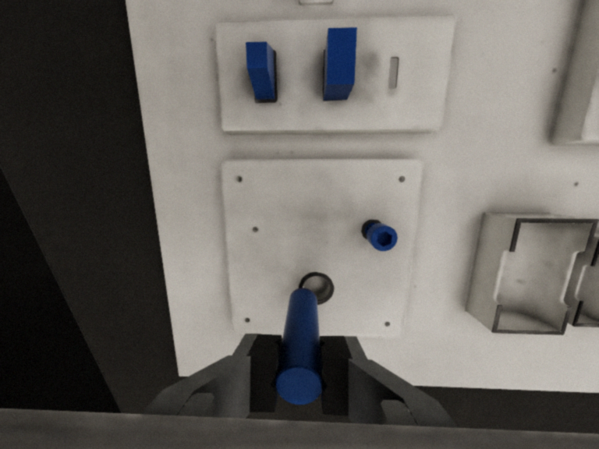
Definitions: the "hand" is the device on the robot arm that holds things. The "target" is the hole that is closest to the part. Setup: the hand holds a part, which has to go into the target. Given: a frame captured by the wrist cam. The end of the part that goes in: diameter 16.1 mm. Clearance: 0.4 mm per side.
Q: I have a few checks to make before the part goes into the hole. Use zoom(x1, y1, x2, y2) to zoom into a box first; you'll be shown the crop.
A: zoom(210, 230, 400, 420)
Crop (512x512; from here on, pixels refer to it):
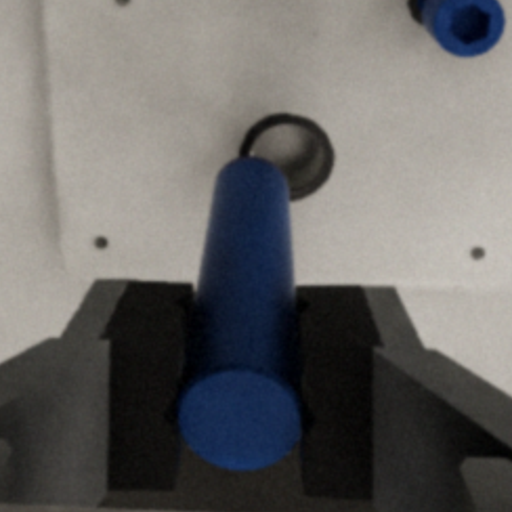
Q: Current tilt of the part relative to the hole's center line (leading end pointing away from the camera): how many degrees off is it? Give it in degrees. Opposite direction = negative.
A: 0
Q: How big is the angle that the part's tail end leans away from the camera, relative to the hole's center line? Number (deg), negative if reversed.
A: 0
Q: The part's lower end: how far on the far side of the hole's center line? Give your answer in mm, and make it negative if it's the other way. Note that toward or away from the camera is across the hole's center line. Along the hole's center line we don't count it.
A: +2
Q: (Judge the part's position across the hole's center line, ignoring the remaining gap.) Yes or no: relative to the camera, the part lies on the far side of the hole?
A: Yes
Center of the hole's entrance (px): [286, 158]
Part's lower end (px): [251, 188]
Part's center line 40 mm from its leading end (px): [243, 348]
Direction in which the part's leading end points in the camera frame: [0.05, -0.19, 0.98]
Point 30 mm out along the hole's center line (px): [294, 245]
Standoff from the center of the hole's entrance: 10 mm
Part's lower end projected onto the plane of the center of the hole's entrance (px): [252, 164]
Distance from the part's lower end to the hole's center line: 8 mm
